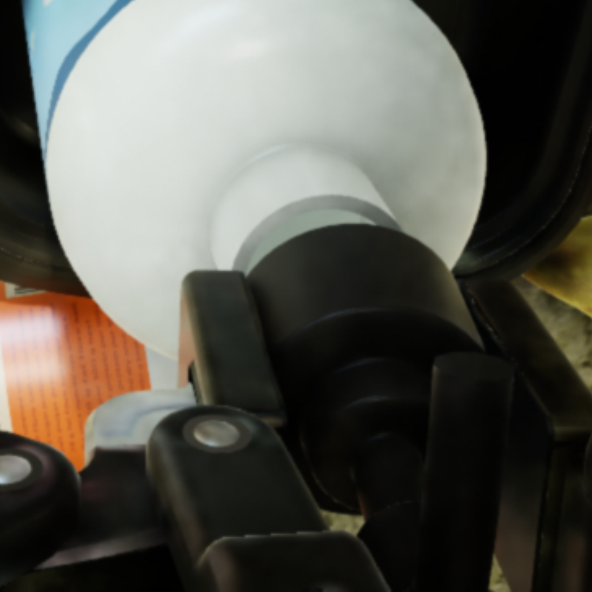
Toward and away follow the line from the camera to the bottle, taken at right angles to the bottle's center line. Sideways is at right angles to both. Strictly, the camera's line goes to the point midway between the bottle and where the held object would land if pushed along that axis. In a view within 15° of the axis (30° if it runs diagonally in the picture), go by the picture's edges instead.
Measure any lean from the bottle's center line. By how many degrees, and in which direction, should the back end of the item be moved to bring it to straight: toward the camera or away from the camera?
2°, toward the camera
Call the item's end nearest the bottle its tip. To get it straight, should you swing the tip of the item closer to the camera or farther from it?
farther
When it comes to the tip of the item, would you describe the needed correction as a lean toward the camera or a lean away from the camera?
Away
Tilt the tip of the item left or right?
Left
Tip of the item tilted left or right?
Right
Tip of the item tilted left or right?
Right
